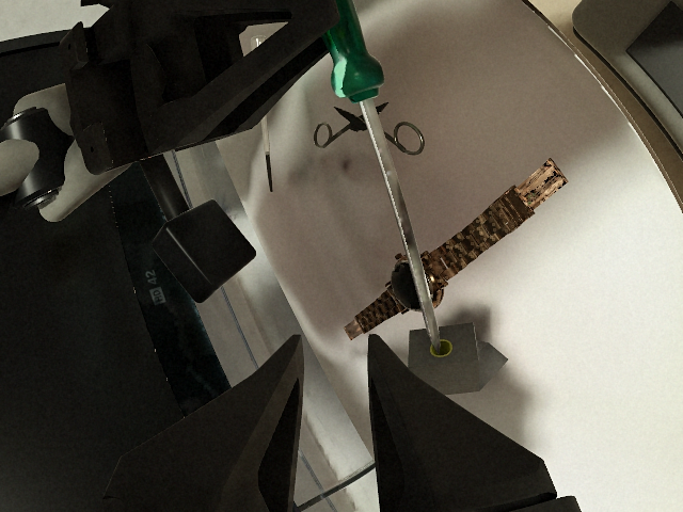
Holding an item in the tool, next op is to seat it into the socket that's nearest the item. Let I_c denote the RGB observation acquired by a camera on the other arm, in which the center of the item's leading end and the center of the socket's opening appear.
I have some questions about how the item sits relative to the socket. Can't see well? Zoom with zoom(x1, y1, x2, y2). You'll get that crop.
zoom(360, 280, 470, 390)
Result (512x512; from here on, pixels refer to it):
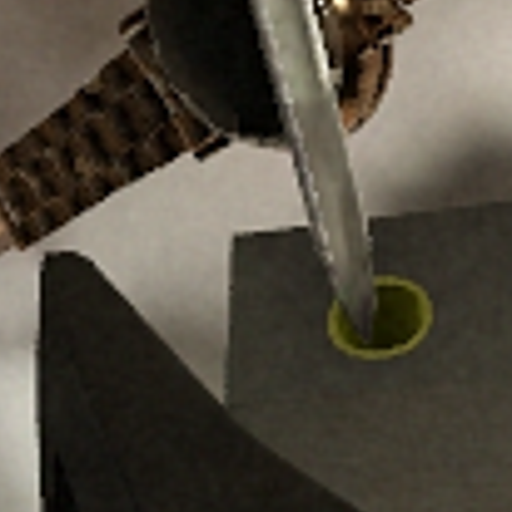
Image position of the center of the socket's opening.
(379, 317)
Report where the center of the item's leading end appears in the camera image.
(367, 342)
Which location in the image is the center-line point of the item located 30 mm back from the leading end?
(309, 112)
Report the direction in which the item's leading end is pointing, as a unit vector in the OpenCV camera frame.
[0.32, 0.88, 0.35]
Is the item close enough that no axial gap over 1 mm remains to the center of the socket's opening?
Yes
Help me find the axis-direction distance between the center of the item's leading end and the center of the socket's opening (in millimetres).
1 mm
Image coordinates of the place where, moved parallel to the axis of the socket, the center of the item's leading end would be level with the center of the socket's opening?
(367, 346)
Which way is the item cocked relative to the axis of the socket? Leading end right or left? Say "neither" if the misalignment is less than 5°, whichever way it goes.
neither
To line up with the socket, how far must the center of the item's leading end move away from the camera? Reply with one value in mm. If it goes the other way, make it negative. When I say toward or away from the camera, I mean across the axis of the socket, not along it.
4
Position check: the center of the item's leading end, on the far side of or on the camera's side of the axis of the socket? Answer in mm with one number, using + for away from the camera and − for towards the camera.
-4
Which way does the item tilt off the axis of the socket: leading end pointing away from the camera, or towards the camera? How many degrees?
Towards, 10°
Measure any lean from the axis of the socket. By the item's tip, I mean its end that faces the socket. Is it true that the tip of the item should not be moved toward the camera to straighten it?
Yes
